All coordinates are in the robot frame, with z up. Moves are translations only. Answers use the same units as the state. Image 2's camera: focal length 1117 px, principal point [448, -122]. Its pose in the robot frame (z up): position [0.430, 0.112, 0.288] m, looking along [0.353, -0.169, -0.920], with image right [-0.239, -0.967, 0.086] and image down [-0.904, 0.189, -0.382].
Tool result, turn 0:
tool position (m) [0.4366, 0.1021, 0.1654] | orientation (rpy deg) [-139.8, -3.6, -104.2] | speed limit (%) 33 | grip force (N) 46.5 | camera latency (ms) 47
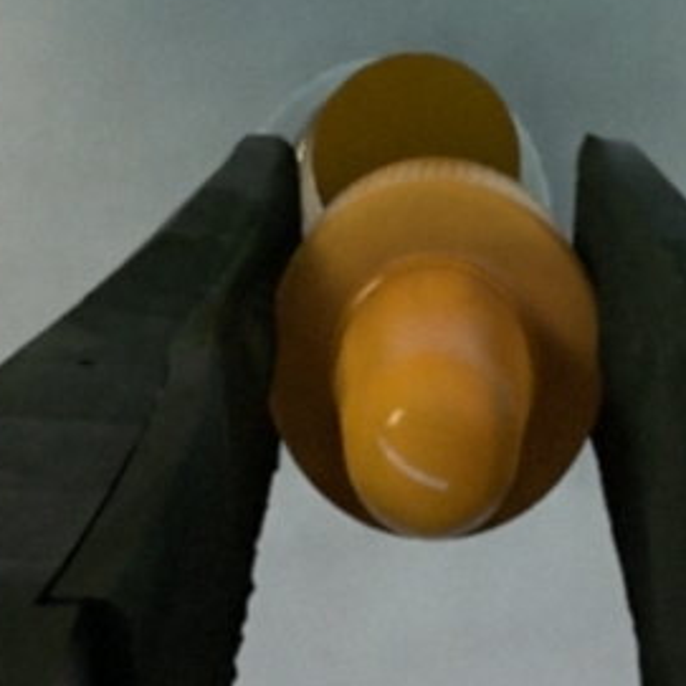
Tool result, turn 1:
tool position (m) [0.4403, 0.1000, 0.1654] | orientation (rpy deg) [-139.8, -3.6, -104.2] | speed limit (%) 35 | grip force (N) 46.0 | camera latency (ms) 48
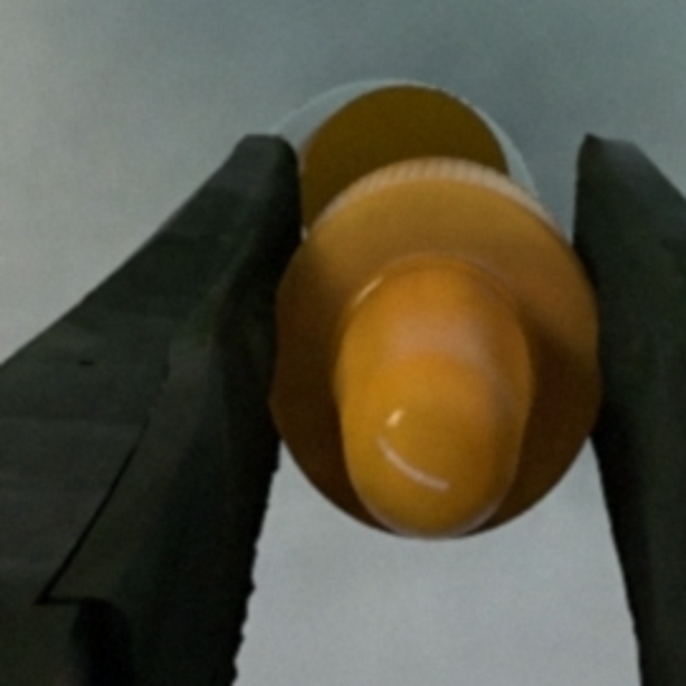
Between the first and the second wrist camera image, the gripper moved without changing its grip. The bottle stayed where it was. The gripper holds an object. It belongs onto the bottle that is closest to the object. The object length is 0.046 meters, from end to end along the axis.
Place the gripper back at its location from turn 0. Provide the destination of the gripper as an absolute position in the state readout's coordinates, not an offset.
[0.4366, 0.1021, 0.1654]
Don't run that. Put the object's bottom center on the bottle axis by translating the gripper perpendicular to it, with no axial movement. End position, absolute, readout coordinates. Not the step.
[0.4542, 0.0992, 0.1654]
